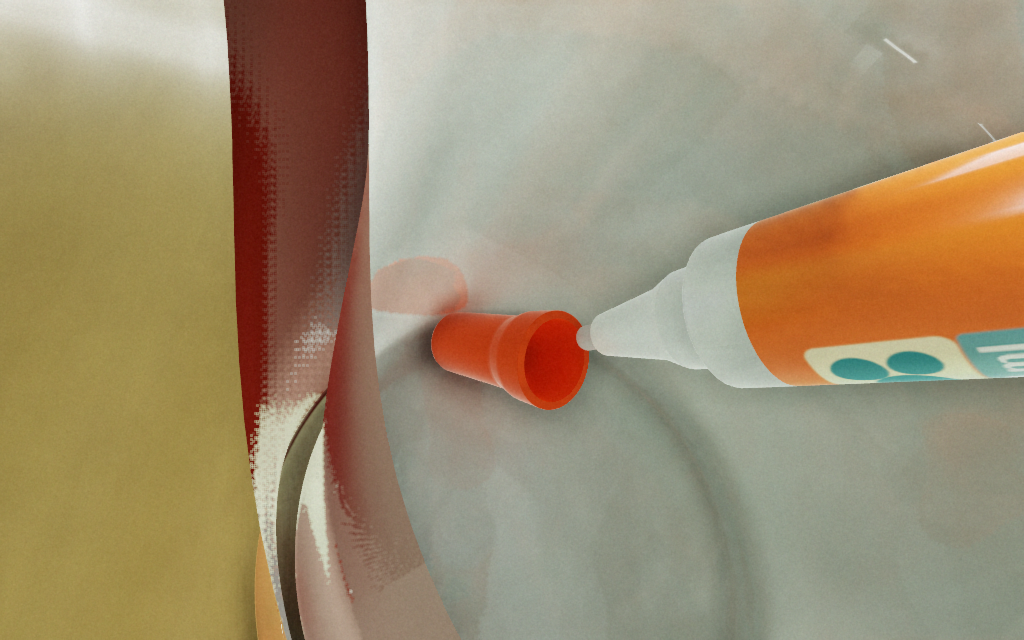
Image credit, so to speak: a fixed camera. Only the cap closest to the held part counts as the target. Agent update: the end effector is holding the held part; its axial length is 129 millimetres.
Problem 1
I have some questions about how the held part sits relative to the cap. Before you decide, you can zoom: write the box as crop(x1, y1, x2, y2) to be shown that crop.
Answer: crop(510, 210, 800, 500)
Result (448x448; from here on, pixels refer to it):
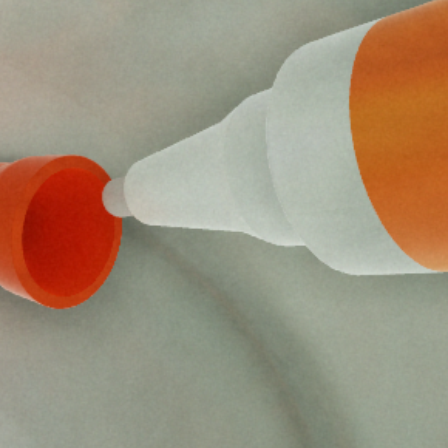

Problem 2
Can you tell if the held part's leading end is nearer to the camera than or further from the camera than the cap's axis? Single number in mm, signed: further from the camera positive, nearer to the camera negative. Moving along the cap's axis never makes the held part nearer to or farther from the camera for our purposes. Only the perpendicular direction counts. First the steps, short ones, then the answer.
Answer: Leading end at (112, 199), cap at (70, 232)
Gap along the axis ≈ 2.6 mm
Pushed straight in, it lands at (93, 196)
Its miss has a component of 16.4 px further from the camera
Scale that way ≈ 6.97 px/mm
Offset = 16.4 / 6.97 = 2.4 mm
Final answer: 2.4

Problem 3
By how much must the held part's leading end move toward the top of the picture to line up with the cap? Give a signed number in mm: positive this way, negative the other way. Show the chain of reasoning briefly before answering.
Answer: Leading end at (112, 199), cap at (70, 232)
Gap along the axis ≈ 2.6 mm
Pushed straight in, it lands at (93, 196)
Its miss has a component of 38.9 px toward the top of the picture
Scale that way ≈ 10.01 px/mm
Offset = 38.9 / 10.01 = 3.9 mm
Final answer: -3.9

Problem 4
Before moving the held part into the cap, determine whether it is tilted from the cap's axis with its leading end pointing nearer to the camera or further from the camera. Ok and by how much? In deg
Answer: Further, 9 deg

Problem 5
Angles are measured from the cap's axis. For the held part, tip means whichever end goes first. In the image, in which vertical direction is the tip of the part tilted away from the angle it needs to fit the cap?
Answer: Down

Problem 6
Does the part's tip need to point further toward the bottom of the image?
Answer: No

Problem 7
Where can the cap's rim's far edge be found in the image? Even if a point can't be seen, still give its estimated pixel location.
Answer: (113, 238)

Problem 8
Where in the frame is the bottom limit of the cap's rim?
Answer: (60, 296)

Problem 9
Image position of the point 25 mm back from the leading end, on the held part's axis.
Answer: (348, 155)

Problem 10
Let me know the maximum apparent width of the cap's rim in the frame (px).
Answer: 129 px

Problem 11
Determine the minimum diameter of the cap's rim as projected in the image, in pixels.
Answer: 91 px

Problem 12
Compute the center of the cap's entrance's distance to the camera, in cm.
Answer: 7.2 cm

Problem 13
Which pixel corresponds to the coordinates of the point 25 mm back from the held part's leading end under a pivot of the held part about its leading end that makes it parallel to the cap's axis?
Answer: (373, 234)
